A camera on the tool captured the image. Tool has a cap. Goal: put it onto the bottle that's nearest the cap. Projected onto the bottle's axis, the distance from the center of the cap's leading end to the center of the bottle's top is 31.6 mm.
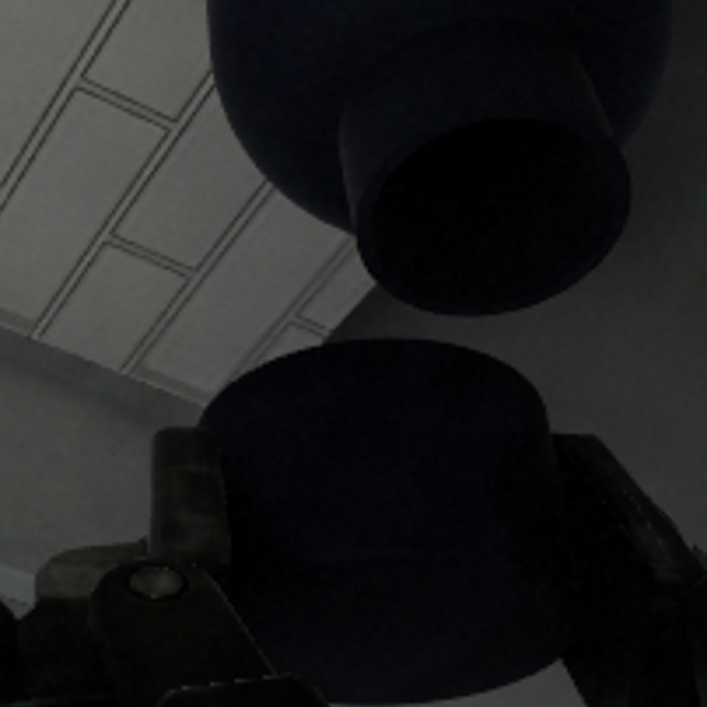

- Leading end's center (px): (366, 432)
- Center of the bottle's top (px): (491, 217)
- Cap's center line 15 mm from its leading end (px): (378, 542)
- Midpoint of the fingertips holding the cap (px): (367, 497)
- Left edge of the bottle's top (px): (356, 249)
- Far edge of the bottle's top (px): (508, 313)
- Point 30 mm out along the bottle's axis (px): (538, 375)
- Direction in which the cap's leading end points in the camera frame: [0.03, -0.81, 0.58]
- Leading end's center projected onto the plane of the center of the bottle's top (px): (339, 265)
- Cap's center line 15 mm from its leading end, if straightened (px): (382, 528)
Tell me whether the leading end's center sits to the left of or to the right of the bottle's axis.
Left
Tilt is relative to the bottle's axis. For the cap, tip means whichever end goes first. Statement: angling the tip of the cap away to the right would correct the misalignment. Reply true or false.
false
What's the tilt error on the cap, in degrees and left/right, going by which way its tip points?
4° right
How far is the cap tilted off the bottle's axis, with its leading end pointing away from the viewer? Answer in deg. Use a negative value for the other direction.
-11
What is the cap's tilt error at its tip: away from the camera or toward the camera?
The tip is off by 11° toward the camera.
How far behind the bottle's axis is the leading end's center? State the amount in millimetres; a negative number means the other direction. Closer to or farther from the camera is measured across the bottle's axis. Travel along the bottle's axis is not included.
2.1
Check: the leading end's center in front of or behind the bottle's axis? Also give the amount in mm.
2.1 mm behind
